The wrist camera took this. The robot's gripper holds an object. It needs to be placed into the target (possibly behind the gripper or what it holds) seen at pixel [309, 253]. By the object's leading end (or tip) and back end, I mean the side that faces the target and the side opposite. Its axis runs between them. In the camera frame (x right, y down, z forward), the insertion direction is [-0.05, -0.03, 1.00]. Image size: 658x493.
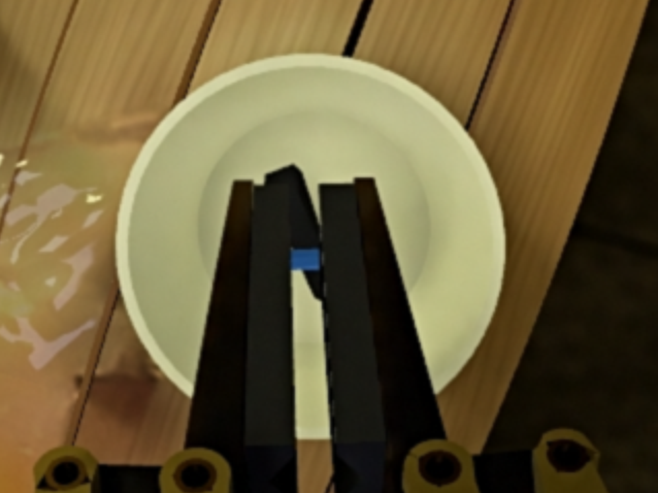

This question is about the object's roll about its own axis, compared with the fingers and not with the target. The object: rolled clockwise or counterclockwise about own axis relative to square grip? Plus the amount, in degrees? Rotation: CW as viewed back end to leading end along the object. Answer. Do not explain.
1 deg counterclockwise
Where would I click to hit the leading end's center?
(305, 258)
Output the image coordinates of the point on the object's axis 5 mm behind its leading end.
(305, 261)
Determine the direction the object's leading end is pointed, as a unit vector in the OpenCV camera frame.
[-0.09, -0.03, 1.00]
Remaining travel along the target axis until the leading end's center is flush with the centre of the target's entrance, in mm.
Can't tell exactly from nearly end-on: roughly 0 to 21 mm. A side view would settle it.
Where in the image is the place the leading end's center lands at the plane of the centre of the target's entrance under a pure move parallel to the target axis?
(306, 251)
